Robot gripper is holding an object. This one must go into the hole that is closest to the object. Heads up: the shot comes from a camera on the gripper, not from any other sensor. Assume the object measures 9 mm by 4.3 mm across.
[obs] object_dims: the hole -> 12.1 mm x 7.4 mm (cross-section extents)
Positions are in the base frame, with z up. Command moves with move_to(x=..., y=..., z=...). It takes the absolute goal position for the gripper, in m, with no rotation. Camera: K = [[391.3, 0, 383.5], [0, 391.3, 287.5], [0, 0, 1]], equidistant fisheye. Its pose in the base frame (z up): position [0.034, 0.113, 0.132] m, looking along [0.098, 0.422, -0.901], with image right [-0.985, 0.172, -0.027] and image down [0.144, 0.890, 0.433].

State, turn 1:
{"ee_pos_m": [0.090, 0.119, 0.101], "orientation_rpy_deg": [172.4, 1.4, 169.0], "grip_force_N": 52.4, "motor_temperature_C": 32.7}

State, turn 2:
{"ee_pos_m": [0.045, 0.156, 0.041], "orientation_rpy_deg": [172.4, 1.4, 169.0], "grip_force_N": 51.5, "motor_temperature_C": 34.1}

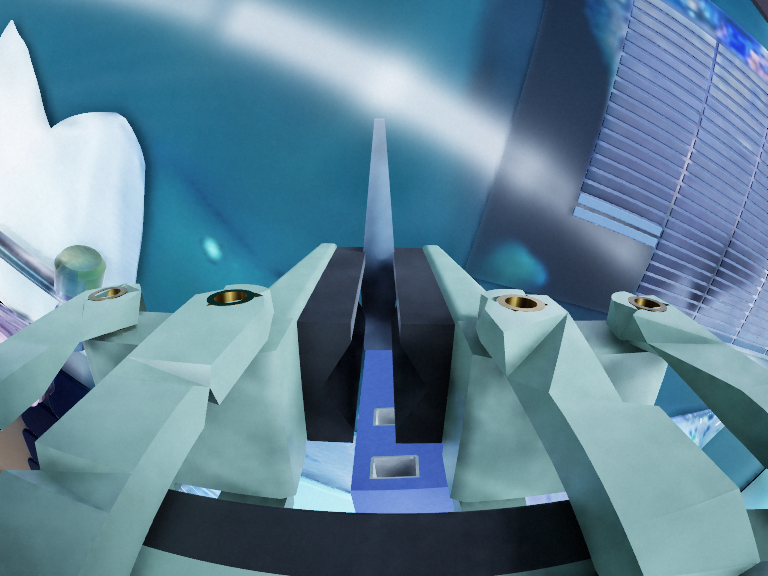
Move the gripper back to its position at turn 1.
move_to(x=0.090, y=0.119, z=0.101)
